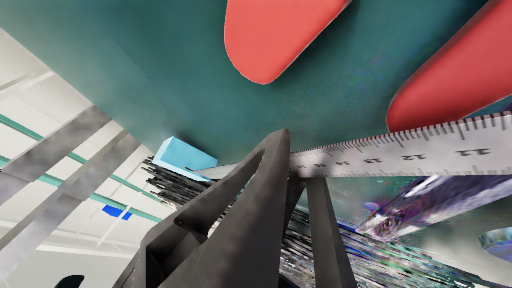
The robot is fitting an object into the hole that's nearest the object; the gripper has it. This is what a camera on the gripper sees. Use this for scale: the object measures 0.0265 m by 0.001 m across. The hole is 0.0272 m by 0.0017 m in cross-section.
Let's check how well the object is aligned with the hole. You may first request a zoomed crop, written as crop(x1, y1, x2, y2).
crop(130, 120, 230, 220)
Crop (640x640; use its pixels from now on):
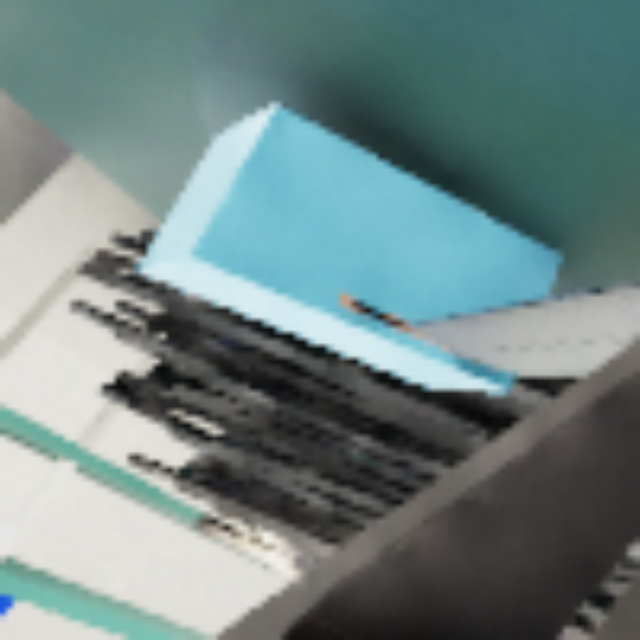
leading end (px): (457, 351)
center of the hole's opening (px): (412, 330)
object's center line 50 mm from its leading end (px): (539, 344)
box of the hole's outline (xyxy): [351, 300, 468, 357]

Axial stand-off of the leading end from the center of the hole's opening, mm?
Can't tell exactly at this size: probably 0 to 22 mm. A closer look would settle it.
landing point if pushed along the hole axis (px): (448, 351)
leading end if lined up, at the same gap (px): (420, 329)

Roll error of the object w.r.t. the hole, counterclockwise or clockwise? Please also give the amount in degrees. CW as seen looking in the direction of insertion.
clockwise, 1 deg

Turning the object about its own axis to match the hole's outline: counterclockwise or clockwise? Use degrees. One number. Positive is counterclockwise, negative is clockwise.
+1

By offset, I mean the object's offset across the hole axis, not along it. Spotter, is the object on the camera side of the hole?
No

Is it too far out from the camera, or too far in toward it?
Too far out from the camera, 8.3 mm.

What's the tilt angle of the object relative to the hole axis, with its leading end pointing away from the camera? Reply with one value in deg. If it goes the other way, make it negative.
+10

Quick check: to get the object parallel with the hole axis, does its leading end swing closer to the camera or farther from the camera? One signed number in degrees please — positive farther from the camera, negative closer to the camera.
-10

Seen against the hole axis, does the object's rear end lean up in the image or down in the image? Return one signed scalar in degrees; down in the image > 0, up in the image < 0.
-1
